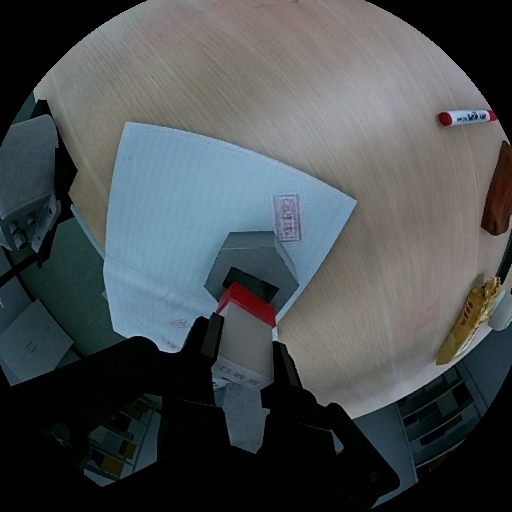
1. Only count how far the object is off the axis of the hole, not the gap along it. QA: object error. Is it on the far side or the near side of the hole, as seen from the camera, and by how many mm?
Far side, 12.3 mm

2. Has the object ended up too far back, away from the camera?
Yes

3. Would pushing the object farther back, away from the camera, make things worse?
Yes

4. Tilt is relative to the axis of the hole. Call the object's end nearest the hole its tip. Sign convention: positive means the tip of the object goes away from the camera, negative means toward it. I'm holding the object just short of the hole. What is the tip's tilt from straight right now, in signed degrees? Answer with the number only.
5

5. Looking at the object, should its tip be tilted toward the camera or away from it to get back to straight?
toward

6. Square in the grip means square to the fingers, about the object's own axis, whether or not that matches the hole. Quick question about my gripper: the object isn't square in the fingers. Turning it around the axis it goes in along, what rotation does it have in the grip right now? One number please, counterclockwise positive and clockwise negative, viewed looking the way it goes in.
-7°

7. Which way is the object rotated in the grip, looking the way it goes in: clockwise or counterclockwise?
clockwise

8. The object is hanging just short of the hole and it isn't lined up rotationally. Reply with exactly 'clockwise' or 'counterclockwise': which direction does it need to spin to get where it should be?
counterclockwise
